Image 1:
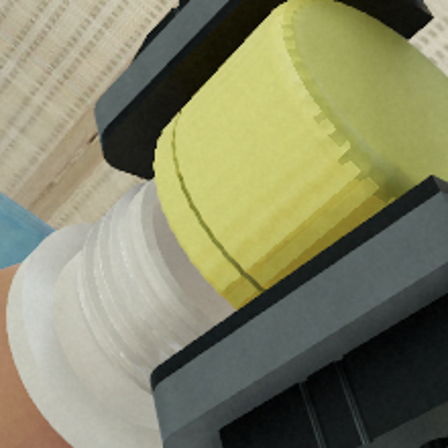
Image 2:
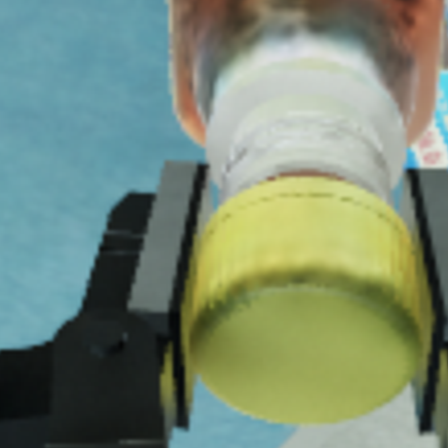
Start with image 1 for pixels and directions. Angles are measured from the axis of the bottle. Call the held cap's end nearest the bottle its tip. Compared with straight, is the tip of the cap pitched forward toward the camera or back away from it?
The tip is pitched back away from the camera.
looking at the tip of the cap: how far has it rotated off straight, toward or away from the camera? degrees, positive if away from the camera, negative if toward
+2°
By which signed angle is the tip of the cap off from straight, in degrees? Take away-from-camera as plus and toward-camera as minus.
+2°
